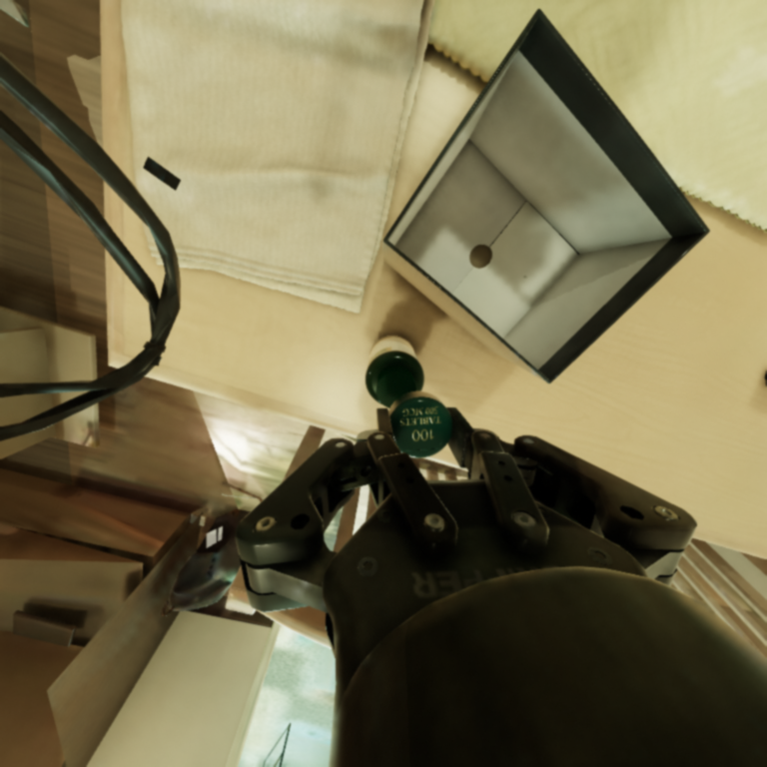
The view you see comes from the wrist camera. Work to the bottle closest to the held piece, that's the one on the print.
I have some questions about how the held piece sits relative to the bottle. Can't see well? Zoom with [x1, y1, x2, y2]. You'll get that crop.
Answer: [350, 360, 470, 480]
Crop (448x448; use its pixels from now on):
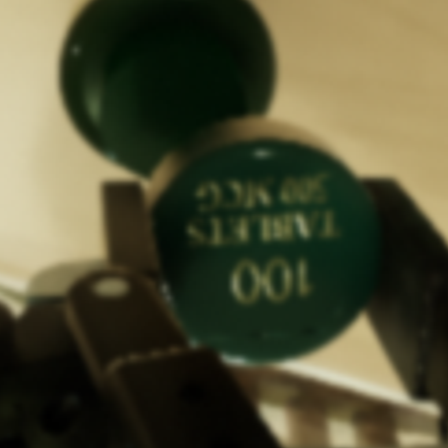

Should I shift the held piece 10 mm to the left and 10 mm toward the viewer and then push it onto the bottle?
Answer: No. Swing the held piece's rear end 2° to the left and 6° away from the viewer, pivoting on its leading end. Then make that move, and guide it straight on.
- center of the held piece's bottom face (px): (250, 223)
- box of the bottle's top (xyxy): [98, 45, 248, 184]
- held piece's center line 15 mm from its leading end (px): (264, 259)
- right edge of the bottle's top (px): (247, 102)
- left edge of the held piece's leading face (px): (141, 245)
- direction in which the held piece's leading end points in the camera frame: [-0.02, -0.25, 0.97]
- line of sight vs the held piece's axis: 24°
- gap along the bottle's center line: 32 mm
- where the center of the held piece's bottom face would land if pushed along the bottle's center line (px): (231, 149)
